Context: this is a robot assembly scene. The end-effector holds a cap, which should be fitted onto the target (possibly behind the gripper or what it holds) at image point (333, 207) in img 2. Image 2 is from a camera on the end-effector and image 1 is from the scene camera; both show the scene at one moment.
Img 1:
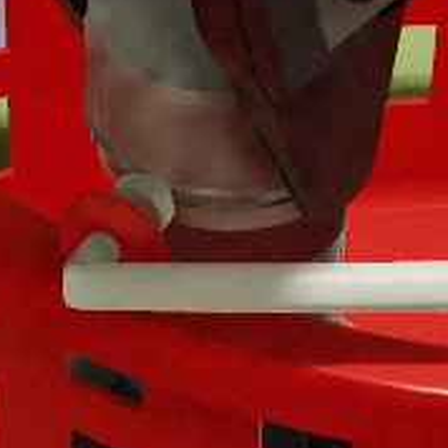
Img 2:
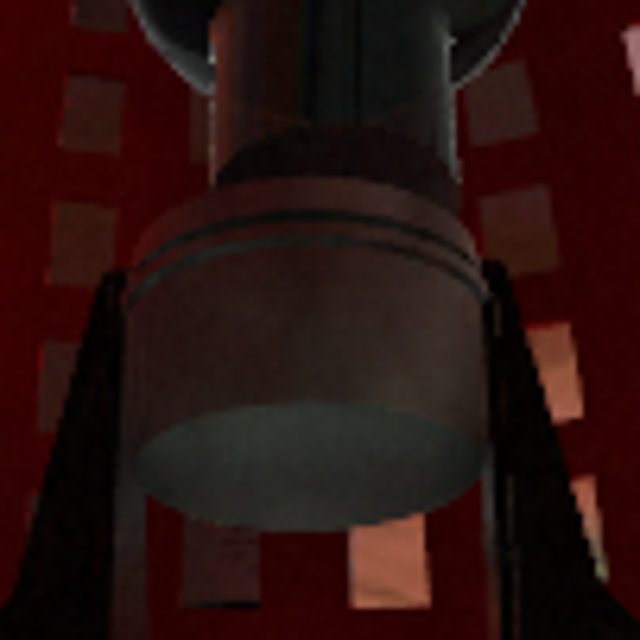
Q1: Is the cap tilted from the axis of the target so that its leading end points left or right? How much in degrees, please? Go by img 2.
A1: 1 degree left

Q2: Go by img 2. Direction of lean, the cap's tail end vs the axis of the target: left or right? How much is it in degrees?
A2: 1 degree right

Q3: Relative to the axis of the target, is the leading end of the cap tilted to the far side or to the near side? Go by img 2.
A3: Near side

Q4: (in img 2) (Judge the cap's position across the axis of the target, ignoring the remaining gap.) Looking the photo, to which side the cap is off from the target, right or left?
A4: Left

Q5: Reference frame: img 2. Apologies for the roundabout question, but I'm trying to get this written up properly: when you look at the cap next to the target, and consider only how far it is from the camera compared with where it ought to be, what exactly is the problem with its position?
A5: It's too close to the camera
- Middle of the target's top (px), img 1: [238, 206]
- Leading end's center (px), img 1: [238, 134]
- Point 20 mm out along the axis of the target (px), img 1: [248, 49]
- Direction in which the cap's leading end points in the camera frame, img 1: [0.06, 0.72, 0.69]
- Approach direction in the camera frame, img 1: [-0.04, 0.79, 0.62]
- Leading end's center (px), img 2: [305, 262]
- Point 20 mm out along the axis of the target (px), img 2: [336, 405]
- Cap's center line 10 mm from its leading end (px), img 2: [306, 372]
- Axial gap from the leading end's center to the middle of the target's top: 7.0 mm
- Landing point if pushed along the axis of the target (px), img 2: [304, 196]
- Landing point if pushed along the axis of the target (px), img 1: [234, 188]
